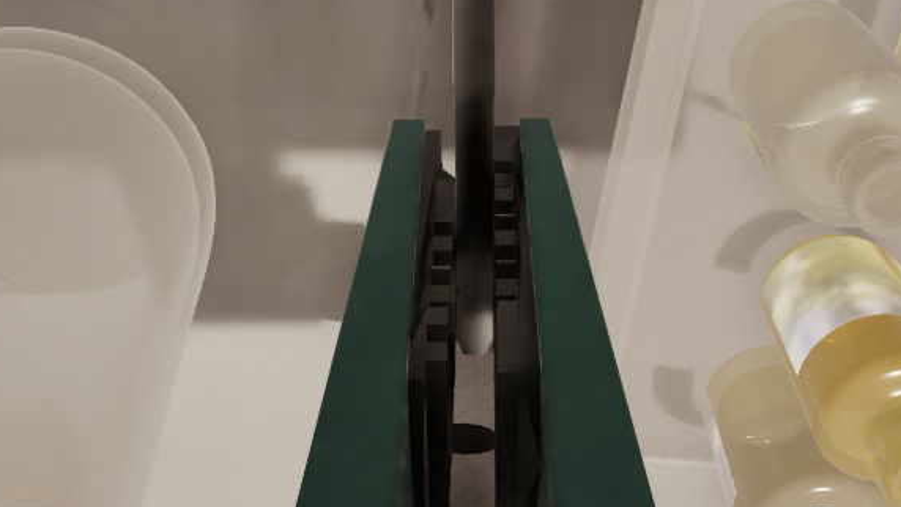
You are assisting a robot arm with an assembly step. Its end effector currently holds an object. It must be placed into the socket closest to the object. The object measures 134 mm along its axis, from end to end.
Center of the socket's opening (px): [464, 438]
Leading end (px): [476, 353]
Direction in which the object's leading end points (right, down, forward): [-0.01, 0.96, 0.29]
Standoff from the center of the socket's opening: 9 mm
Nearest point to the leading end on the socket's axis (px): [473, 388]
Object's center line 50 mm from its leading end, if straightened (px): [531, 30]
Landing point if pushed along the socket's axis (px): [468, 402]
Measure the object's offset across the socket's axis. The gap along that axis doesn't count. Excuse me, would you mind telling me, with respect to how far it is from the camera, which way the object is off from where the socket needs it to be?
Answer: Too far from the camera
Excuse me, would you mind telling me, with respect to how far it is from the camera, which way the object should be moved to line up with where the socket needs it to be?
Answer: Nearer the camera
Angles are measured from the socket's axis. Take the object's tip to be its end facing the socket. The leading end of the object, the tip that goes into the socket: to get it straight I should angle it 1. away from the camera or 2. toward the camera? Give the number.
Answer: 1
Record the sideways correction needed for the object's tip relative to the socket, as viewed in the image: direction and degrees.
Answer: Left, 9.0°
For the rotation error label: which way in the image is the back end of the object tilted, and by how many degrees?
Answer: Left, 9.0°
